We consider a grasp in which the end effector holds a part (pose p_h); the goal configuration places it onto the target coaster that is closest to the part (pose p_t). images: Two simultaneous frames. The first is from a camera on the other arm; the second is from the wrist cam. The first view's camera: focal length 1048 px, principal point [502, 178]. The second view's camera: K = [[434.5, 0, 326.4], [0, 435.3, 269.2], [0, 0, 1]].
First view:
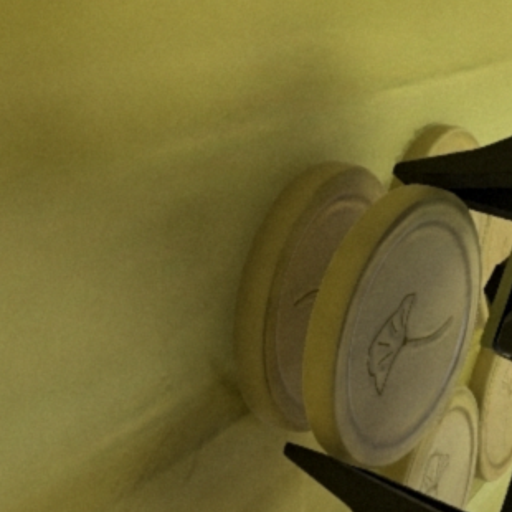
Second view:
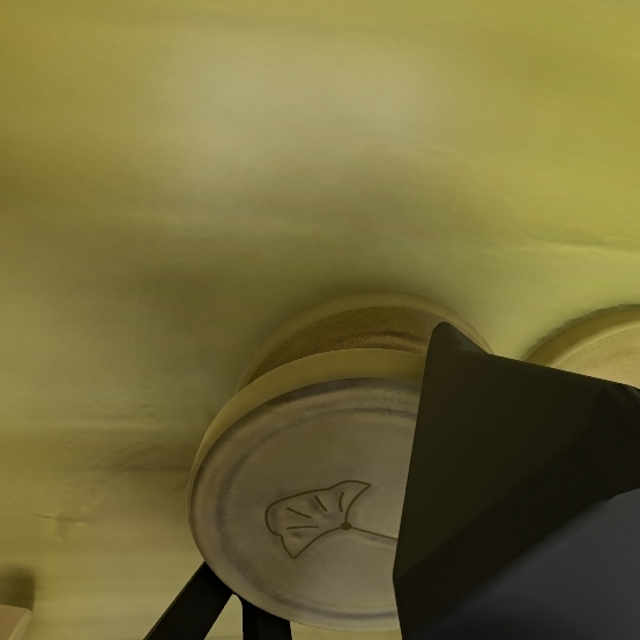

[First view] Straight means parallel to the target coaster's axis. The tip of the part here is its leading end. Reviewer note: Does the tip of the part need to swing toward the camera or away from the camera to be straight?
The tip needs to swing 5° toward the camera.
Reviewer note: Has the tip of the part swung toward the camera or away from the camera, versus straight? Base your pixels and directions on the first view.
The tip has swung 5° away from the camera.
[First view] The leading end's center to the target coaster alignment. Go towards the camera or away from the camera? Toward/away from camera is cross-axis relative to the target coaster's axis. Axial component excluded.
Away
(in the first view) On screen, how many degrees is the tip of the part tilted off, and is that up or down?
3°, up
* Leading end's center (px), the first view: [387, 321]
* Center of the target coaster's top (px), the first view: [337, 298]
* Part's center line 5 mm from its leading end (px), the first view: [402, 325]
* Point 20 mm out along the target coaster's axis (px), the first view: [398, 311]
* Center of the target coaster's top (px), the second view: [373, 427]
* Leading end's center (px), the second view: [362, 488]
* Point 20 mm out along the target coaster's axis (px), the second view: [389, 485]
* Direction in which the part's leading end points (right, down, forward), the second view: [0.01, -0.37, 0.93]
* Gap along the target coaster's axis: 20 mm
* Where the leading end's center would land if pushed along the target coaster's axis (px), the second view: [350, 429]
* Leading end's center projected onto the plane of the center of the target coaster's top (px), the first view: [325, 307]
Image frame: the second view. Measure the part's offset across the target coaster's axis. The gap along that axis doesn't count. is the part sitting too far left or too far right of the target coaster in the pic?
too far left
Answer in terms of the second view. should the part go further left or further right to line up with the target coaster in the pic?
further right
